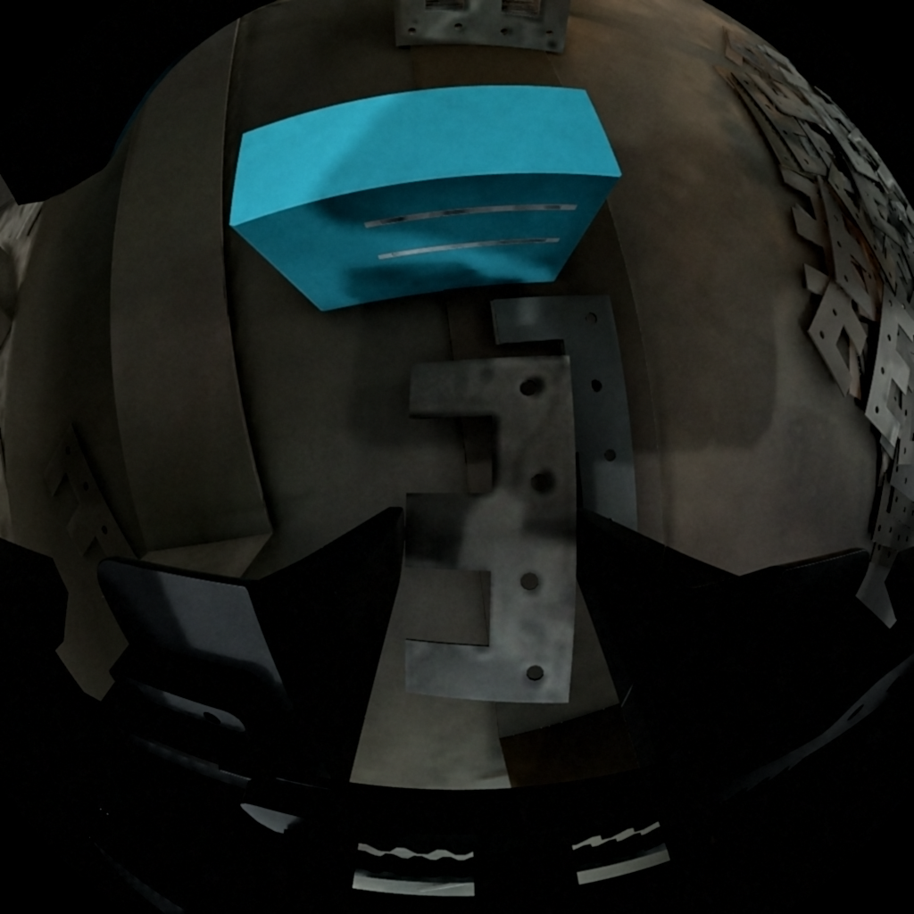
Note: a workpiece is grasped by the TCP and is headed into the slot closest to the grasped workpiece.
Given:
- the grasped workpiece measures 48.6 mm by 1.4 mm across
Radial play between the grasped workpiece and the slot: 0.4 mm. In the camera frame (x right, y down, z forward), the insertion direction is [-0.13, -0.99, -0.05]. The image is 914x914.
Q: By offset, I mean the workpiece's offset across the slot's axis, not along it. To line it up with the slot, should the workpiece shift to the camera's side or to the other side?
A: the camera's side
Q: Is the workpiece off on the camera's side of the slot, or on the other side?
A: the other side
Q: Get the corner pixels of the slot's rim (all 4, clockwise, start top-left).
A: [391, 253], [546, 238], [545, 241], [392, 256]
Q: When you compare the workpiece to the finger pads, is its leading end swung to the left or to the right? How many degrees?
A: 0 deg
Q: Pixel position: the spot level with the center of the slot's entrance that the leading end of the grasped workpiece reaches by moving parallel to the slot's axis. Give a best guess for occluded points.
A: [471, 249]
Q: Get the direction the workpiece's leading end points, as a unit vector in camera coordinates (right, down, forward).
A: [0.01, -0.99, 0.16]
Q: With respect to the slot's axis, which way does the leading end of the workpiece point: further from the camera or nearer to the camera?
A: Further
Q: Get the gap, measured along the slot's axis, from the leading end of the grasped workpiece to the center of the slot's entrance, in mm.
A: 37.8
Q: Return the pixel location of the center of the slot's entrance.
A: [470, 244]
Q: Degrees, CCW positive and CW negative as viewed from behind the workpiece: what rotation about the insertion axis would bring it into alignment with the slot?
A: -11°
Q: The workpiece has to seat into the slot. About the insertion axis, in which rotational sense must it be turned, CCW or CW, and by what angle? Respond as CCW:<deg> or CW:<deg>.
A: CW:11
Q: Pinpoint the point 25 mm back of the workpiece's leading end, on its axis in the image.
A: [489, 440]
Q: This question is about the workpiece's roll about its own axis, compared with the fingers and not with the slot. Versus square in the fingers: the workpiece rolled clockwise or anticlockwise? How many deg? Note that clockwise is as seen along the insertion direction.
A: 12 deg anticlockwise
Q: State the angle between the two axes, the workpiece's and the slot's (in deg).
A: 14
